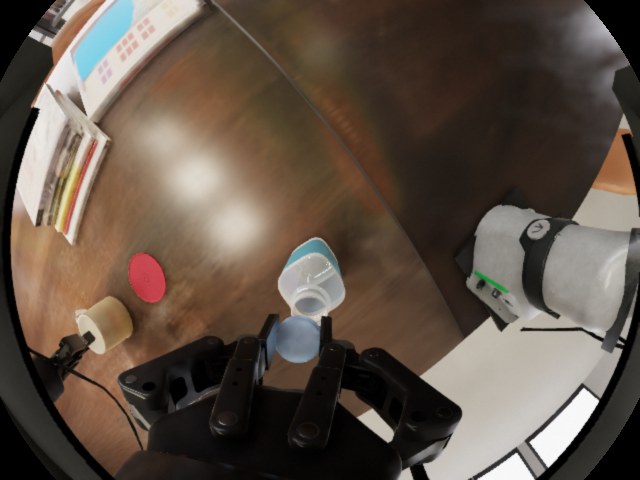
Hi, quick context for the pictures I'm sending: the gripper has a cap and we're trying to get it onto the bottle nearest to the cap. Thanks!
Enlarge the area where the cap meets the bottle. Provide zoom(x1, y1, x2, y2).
zoom(240, 250, 360, 370)
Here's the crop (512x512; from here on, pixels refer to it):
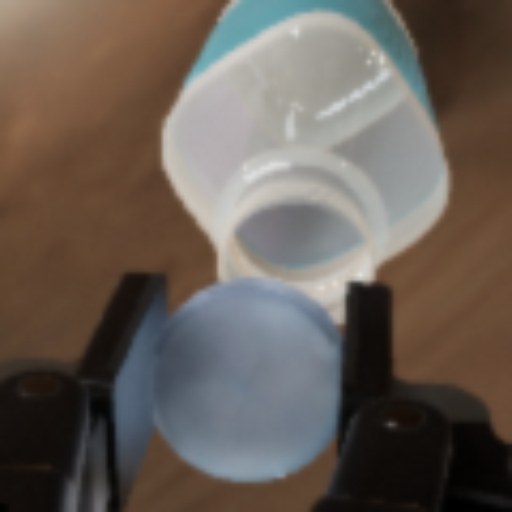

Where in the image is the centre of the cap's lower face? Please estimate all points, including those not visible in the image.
(253, 370)

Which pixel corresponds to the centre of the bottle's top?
(296, 269)

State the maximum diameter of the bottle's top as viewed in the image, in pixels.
158

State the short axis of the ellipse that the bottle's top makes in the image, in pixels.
138

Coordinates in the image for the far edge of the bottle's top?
(287, 336)

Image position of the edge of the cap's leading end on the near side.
(266, 278)

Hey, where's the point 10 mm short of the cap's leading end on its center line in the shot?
(248, 380)

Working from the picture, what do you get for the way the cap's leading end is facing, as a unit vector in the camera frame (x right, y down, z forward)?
[0.00, 0.22, 0.97]

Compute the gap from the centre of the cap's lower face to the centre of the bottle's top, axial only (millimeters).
13.6

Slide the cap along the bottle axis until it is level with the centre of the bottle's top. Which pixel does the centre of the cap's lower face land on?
(259, 329)

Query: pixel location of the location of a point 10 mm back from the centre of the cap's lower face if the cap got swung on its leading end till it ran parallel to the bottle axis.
(248, 403)

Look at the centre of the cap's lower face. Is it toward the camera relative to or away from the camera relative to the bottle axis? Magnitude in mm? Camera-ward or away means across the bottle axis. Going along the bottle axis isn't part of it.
12.6 mm away

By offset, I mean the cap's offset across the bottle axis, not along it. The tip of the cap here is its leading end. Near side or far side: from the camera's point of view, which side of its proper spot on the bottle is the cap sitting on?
Far side

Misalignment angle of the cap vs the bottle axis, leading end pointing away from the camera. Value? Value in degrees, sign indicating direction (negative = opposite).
22

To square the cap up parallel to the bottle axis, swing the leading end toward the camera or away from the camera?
toward

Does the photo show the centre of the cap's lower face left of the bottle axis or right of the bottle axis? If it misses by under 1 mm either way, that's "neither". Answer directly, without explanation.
left

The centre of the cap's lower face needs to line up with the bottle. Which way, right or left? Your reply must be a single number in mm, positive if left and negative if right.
-4.9

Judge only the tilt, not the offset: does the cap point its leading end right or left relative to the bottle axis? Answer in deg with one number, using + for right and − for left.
3
